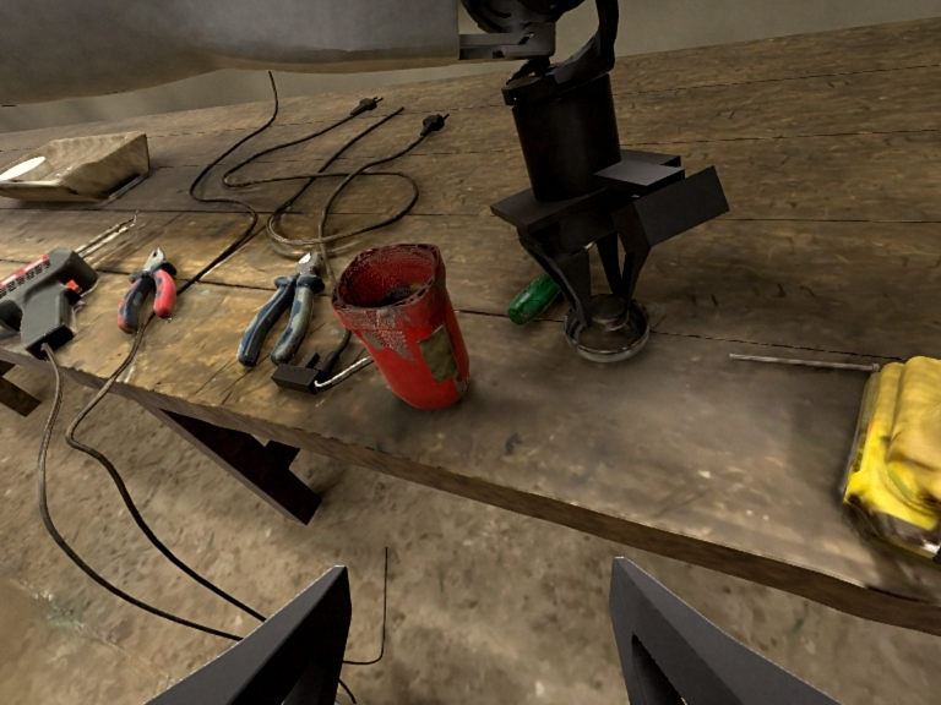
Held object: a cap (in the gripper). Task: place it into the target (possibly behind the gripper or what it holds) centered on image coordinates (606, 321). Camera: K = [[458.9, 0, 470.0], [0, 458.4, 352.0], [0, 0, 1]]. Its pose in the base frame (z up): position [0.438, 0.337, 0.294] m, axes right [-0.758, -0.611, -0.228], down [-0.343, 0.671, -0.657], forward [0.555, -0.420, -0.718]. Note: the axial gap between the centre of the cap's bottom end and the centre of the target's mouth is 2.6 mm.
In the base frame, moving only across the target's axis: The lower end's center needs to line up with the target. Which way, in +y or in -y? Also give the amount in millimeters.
1.2 mm +y
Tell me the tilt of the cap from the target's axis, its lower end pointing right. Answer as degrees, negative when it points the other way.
3
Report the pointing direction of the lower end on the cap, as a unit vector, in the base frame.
[-0.09, 0.04, -1.00]
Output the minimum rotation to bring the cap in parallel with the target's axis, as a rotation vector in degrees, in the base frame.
[-2, -5, 0]
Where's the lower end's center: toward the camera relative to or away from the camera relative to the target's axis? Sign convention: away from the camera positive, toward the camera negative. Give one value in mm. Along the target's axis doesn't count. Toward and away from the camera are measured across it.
1.1
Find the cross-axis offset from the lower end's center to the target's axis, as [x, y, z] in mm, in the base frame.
[-0.2, 1.2, 0.0]
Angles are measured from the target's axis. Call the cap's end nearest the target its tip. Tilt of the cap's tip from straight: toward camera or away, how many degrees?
Toward, 4°
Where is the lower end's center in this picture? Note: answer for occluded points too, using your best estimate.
(606, 317)
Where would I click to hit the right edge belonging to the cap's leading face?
(628, 315)
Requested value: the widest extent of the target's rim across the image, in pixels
81
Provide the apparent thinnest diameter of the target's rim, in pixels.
55
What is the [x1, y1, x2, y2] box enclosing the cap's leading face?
[585, 304, 628, 331]
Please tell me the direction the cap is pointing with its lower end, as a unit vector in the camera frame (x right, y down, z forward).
[0.27, 0.71, 0.65]
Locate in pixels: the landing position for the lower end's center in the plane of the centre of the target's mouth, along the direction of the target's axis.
(606, 320)
